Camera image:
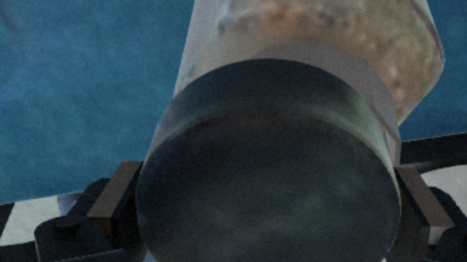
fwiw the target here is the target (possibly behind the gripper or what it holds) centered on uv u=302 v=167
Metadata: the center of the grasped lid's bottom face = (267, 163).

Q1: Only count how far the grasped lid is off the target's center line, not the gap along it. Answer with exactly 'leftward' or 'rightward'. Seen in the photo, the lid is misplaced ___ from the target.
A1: leftward
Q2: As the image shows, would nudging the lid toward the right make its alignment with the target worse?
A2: No
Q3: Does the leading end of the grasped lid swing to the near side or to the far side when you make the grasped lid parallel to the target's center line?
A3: near side
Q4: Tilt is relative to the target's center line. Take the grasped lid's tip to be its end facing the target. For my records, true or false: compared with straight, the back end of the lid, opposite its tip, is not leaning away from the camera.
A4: True
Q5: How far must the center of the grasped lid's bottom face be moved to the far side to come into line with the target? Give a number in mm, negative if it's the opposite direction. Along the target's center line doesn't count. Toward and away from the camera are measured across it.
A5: 8.0
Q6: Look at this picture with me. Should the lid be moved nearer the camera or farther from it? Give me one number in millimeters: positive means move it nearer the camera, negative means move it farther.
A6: -8.0 mm
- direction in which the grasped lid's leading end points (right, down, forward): [0.04, -0.60, 0.80]
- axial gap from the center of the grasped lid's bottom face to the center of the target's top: 6.7 mm
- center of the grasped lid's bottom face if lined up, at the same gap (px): (302, 184)
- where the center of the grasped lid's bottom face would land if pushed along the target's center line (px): (268, 146)
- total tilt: 9°
